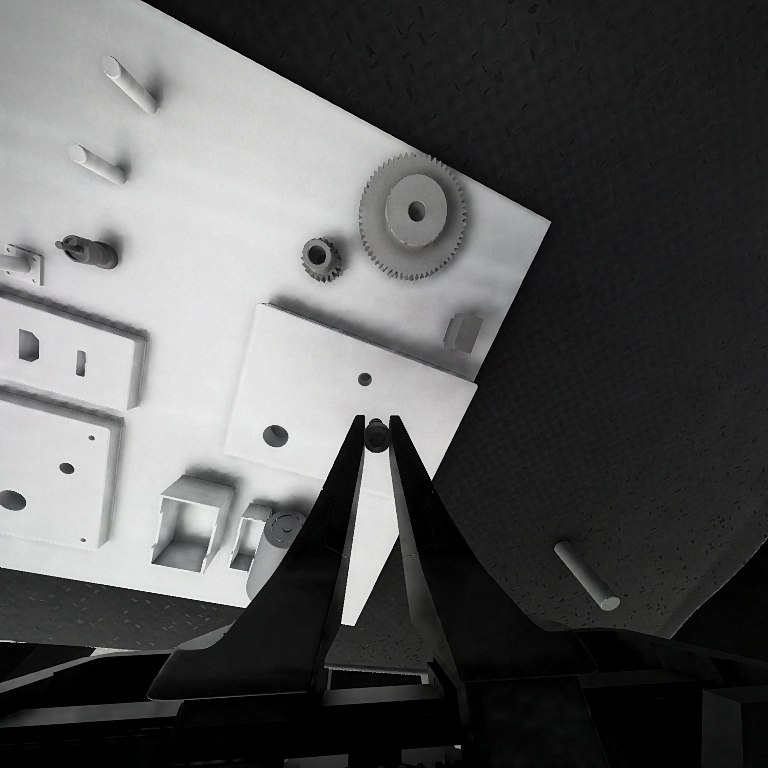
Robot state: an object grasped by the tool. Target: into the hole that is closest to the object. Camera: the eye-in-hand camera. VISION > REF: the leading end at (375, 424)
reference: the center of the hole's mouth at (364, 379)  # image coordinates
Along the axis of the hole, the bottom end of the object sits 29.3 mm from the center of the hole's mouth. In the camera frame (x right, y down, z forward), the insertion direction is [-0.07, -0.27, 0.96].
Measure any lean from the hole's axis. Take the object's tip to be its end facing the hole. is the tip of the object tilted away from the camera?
yes

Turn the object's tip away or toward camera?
toward

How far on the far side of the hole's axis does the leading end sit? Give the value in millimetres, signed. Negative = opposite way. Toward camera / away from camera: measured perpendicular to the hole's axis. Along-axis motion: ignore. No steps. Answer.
18.9

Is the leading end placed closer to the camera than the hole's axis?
No

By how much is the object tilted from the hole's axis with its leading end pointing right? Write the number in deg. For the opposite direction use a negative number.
0

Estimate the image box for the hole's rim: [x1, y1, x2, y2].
[358, 372, 371, 386]

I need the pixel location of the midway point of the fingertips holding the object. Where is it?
(374, 420)

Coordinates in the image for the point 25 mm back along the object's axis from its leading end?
(377, 437)

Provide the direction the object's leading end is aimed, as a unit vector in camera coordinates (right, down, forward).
[-0.06, -0.05, 1.00]

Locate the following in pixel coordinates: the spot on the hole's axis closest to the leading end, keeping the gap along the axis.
(364, 393)

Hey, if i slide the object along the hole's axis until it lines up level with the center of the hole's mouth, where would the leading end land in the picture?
(374, 406)
